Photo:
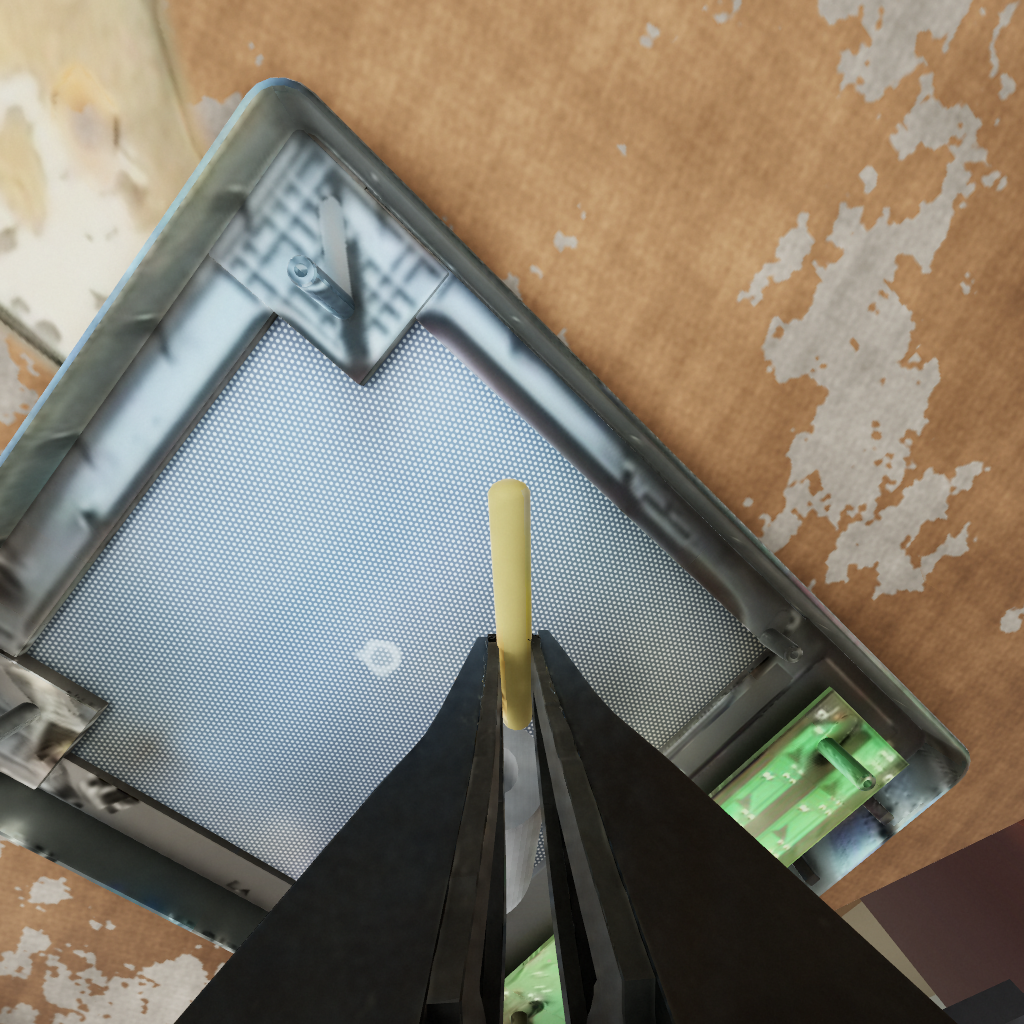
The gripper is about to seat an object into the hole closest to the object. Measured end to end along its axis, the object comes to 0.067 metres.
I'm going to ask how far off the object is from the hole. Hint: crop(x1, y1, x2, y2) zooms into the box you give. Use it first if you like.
crop(380, 610, 570, 800)
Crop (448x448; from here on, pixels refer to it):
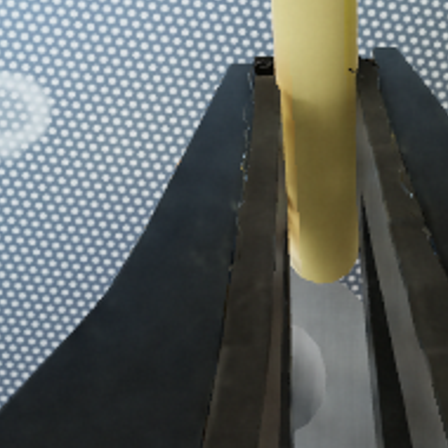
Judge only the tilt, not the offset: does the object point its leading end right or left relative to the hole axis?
Right
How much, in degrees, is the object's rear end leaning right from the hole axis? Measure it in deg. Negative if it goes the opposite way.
-5
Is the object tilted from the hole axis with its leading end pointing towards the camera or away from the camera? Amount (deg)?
1° away
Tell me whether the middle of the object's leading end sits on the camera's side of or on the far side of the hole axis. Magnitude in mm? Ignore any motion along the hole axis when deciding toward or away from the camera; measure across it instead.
3.5 mm to the far side
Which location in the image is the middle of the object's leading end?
x=323, y=260
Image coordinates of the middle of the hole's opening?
x=271, y=374
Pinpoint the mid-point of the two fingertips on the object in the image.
x=317, y=103
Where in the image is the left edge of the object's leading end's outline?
x=290, y=258
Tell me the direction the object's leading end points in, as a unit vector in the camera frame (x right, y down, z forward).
[0.03, 0.90, 0.44]
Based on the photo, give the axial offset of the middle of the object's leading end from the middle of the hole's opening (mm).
15.7
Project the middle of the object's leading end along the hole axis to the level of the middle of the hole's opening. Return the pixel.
x=314, y=348
